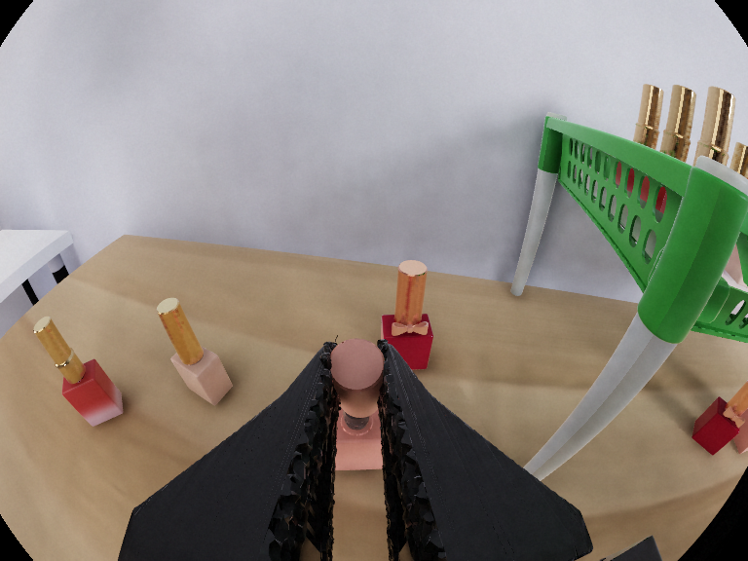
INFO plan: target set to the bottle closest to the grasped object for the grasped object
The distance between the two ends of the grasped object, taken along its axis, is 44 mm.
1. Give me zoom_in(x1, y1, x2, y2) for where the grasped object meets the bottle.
zoom_in(300, 300, 440, 440)
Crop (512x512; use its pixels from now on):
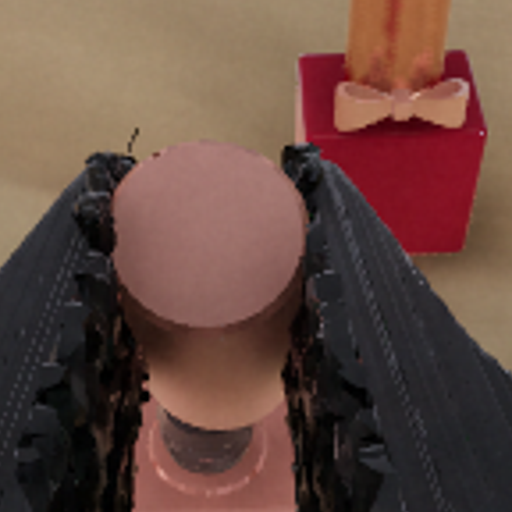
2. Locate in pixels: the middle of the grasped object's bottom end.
[219, 353]
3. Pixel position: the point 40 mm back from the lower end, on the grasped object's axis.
[207, 248]
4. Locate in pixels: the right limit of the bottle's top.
[248, 397]
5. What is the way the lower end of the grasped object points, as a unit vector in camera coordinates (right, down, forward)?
[-0.02, 0.55, 0.83]
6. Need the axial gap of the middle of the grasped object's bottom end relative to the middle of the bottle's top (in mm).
10.4 mm
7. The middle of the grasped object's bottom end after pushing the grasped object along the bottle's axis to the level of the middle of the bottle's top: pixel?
[221, 401]
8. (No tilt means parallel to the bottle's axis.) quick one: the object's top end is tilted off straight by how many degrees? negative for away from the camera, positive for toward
+22°
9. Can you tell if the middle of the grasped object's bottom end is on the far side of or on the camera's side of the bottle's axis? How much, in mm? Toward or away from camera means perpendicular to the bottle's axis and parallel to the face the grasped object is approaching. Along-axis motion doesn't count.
camera's side, 0.3 mm
